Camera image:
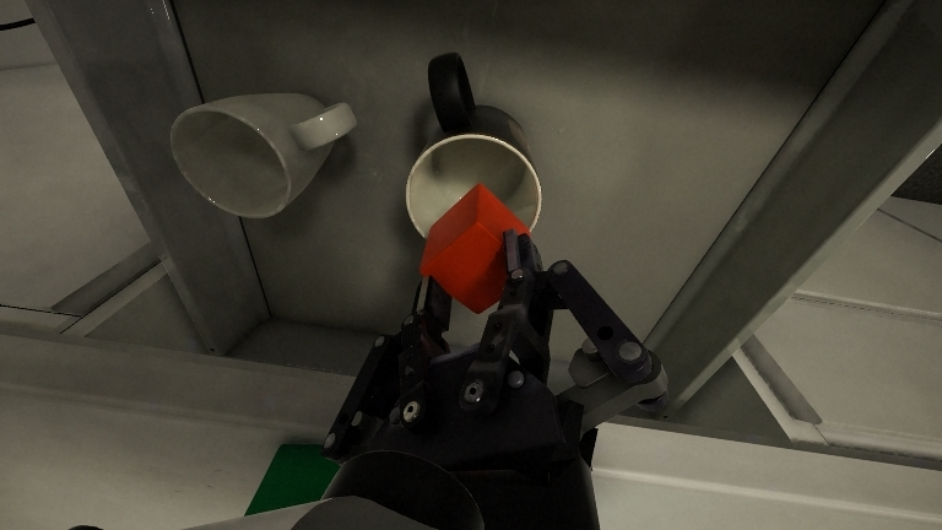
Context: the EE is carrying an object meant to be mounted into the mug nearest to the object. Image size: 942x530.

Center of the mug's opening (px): (472, 204)
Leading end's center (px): (479, 228)
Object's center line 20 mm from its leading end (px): (479, 244)
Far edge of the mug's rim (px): (467, 256)
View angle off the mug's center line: 26°
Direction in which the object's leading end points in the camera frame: [0.04, -0.62, 0.79]
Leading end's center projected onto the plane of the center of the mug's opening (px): (479, 227)
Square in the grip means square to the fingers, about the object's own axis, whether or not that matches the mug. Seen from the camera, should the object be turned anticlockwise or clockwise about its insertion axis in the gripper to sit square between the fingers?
Clockwise
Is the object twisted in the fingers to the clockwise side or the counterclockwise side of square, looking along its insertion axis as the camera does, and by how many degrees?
the counterclockwise side, 14 degrees
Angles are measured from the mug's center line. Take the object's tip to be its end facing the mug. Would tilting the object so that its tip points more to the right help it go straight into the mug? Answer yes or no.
yes
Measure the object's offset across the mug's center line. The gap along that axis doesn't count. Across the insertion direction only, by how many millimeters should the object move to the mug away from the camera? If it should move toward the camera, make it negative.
-16.4 mm
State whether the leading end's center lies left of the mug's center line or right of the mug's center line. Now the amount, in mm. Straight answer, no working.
6.7 mm right
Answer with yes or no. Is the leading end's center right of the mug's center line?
Yes
